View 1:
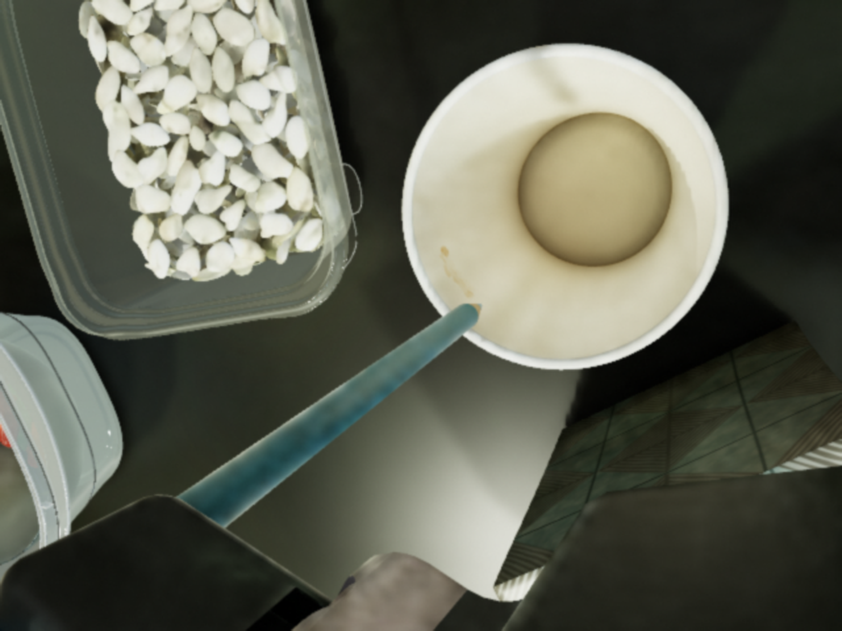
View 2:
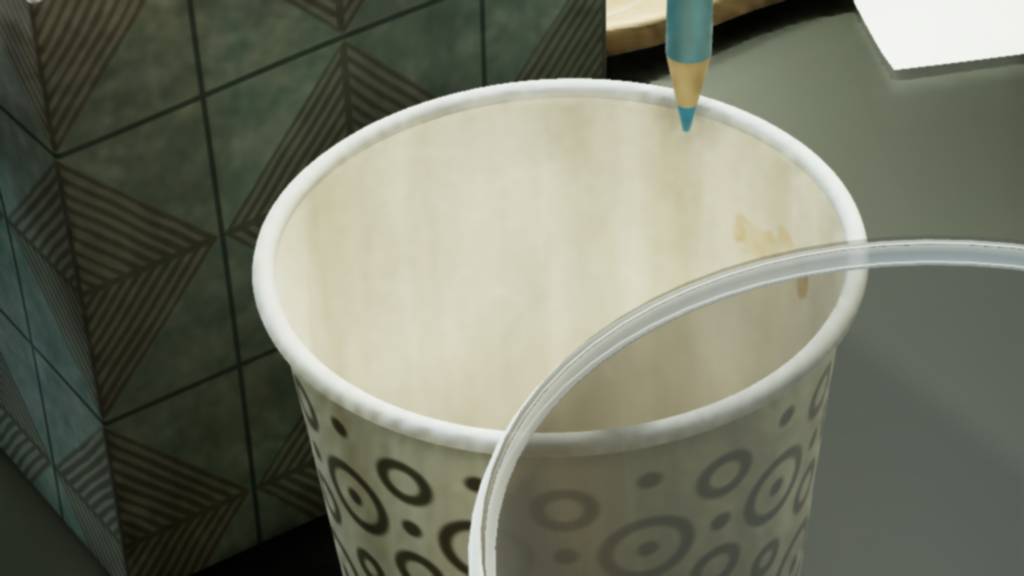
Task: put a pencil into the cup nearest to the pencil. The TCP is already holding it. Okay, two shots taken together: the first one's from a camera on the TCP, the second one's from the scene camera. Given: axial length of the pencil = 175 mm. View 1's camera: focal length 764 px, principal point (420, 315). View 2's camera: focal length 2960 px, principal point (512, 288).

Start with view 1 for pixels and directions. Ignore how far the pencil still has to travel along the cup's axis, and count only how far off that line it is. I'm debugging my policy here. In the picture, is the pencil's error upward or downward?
Downward
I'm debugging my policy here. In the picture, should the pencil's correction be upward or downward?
Upward
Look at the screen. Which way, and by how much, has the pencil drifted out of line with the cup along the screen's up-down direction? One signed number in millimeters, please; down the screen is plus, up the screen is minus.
+26.8 mm
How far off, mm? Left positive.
20.0 mm
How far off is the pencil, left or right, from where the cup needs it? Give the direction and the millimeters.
20.0 mm left
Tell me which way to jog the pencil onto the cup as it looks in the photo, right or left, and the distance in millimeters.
Right, 20.0 millimeters
